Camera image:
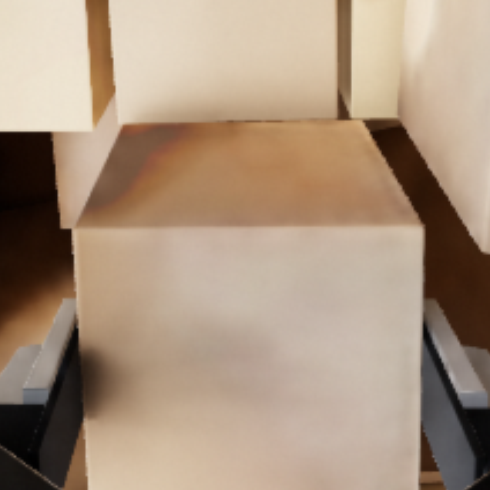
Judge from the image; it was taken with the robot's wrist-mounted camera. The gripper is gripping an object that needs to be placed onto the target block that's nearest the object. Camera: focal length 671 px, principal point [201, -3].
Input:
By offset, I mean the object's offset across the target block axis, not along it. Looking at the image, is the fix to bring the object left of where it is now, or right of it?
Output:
The fix is to bring it left.
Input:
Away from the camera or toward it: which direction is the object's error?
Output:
Toward the camera.
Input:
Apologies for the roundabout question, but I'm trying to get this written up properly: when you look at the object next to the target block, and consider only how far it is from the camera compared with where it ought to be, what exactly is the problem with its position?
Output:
It's too close to the camera
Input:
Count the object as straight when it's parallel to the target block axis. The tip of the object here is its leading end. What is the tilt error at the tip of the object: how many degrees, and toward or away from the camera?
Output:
3° away from the camera
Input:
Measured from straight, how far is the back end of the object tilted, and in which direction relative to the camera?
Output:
3°, toward the camera
